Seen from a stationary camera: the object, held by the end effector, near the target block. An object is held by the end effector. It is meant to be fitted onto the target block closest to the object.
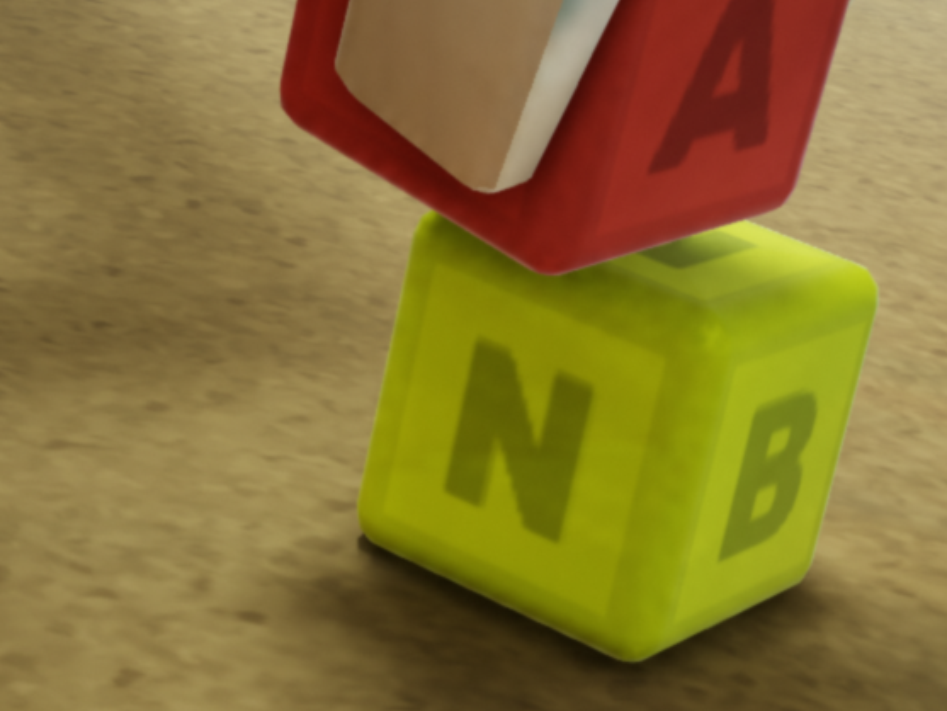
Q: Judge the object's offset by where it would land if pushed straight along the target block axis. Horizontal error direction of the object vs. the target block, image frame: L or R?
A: L

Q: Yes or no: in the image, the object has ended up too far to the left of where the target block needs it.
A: Yes

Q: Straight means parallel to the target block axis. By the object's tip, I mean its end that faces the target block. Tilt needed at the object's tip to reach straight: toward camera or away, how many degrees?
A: Toward, 8°

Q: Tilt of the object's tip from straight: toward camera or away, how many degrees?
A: Away, 8°

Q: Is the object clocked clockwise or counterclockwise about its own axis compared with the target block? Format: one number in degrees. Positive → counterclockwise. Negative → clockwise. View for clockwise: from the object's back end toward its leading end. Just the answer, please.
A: -7

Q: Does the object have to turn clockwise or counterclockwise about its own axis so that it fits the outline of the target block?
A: counterclockwise

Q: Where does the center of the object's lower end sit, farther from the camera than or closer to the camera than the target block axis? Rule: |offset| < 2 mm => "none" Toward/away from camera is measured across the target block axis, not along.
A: closer

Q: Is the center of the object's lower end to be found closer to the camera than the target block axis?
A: yes

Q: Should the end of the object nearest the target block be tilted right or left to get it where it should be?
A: right

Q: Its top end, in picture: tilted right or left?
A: right

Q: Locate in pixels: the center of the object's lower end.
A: [532, 170]

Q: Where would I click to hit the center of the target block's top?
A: [658, 234]

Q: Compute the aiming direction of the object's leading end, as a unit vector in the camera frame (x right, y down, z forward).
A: [-0.24, 0.88, 0.41]

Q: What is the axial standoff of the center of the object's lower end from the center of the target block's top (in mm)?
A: 8.7 mm

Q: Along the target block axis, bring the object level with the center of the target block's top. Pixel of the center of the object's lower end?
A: [512, 263]
